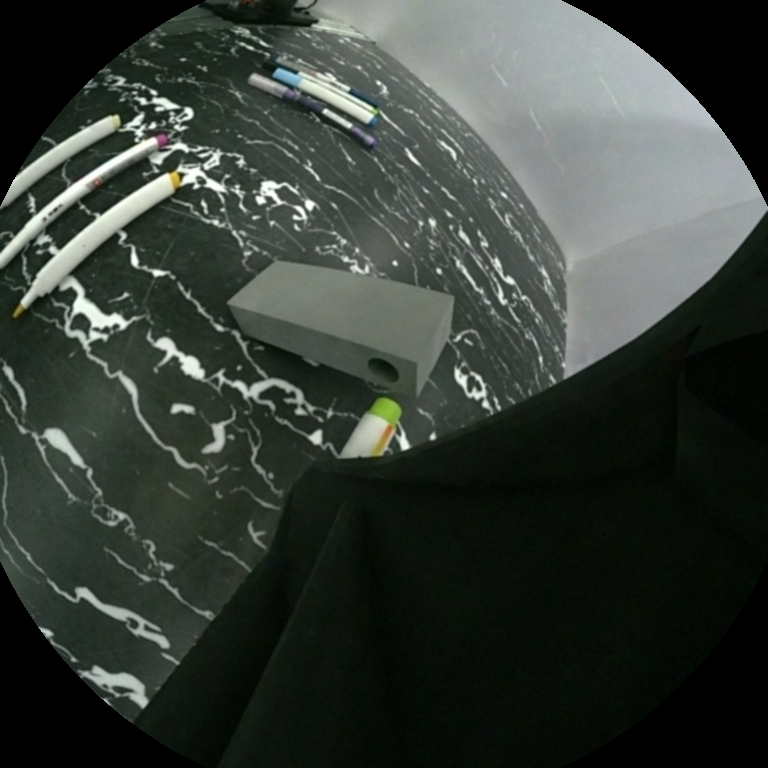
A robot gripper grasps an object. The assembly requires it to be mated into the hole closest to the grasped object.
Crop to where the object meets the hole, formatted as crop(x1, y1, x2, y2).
crop(330, 340, 460, 470)
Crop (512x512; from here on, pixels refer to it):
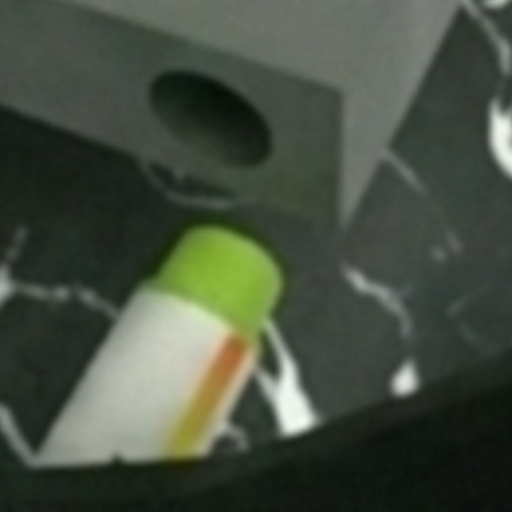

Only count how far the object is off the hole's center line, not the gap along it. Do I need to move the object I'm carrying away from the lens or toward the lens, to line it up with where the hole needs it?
I need to move it toward the lens.

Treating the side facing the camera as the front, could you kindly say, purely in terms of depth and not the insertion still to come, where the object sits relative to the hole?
Behind it

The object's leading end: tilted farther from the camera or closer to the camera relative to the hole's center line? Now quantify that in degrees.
0°
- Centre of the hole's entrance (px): (210, 120)
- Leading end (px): (233, 260)
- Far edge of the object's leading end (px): (219, 279)
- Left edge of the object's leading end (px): (186, 232)
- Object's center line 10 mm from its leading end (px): (176, 360)
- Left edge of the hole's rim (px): (150, 84)
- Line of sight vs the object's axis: 63°
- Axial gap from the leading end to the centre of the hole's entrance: 9.5 mm
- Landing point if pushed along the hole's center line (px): (283, 173)
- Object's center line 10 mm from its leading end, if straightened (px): (175, 360)
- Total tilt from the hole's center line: 1°
